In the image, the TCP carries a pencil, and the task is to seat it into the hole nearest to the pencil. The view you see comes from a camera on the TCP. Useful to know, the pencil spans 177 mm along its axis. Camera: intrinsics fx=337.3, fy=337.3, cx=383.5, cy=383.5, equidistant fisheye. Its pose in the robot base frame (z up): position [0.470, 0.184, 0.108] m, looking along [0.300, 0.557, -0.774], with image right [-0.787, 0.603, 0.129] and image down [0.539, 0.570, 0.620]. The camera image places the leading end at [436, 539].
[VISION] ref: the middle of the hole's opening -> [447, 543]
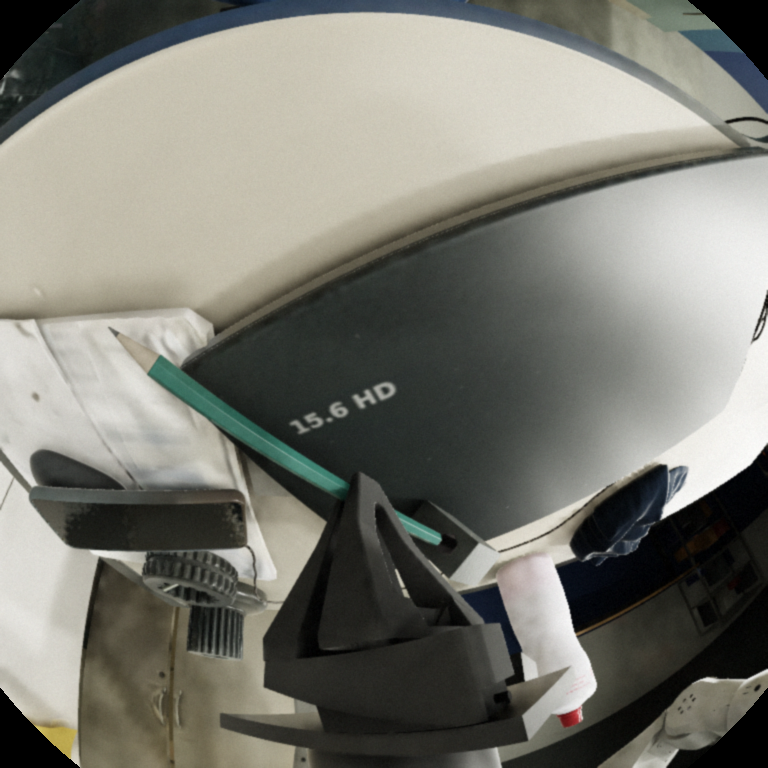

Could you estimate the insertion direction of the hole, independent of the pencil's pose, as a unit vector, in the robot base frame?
[0.00, 1.00, 0.00]
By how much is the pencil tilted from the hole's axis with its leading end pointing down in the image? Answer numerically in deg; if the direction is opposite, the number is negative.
0
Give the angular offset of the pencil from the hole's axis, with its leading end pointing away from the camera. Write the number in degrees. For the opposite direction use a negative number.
0
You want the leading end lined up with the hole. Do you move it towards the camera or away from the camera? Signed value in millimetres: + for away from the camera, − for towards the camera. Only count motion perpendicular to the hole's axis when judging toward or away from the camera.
-1.9
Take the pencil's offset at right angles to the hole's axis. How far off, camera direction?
1.9 mm too far from the camera.
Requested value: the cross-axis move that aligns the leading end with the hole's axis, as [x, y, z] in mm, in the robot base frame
[-1.5, 0.0, 1.1]
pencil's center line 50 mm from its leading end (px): [381, 511]
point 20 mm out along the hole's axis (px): [429, 535]
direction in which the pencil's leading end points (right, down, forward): [0.60, 0.57, 0.56]
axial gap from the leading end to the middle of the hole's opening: 8.9 mm
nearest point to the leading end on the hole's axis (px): [439, 540]
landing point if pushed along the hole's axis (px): [444, 543]
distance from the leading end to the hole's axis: 1.9 mm
